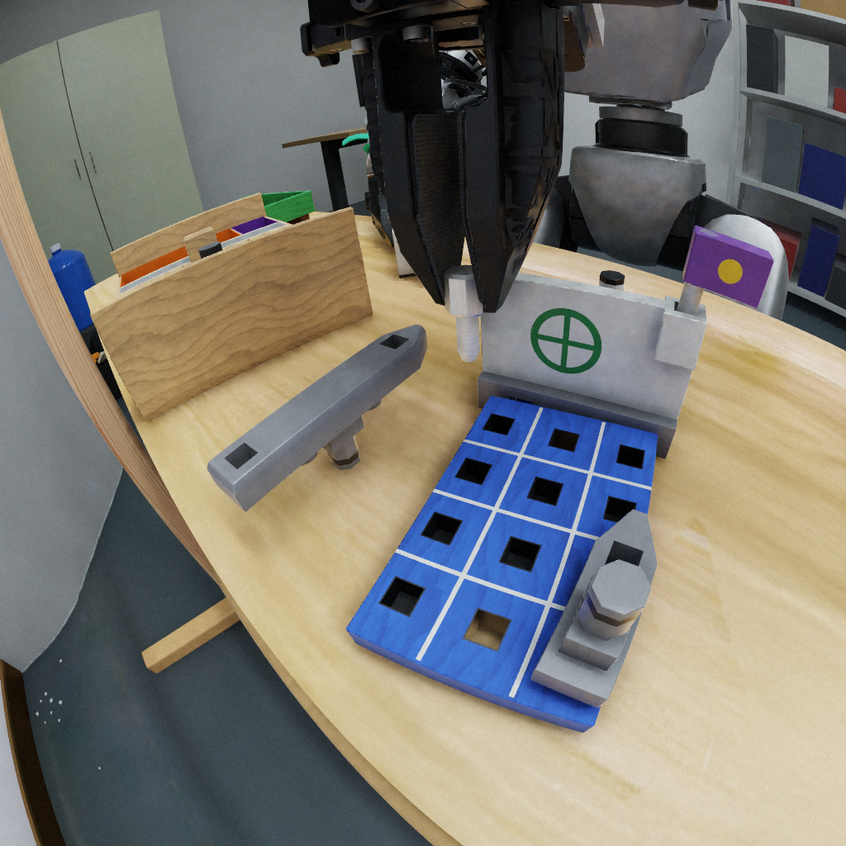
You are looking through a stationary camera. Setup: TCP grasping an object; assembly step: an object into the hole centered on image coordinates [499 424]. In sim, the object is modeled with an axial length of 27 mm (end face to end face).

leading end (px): x=468, y=359
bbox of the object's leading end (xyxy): [459, 355, 477, 363]
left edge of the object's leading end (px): x=459, y=359
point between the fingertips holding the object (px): x=468, y=307
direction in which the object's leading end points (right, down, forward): [0.08, 0.80, 0.59]
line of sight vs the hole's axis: 48.5°
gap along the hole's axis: 25.9 mm
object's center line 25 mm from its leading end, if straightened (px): x=463, y=279
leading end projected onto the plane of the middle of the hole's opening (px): x=472, y=426
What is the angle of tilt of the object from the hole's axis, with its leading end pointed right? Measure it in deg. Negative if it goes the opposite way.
-1.1
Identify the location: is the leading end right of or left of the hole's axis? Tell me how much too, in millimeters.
left, 8.8 mm
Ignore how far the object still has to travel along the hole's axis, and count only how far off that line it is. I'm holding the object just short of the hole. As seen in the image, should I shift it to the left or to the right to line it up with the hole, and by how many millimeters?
To the right, 8.8 mm
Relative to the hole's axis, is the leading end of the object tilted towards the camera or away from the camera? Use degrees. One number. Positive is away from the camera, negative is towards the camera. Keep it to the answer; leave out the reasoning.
-4.4
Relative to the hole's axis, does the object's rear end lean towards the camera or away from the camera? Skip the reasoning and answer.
away
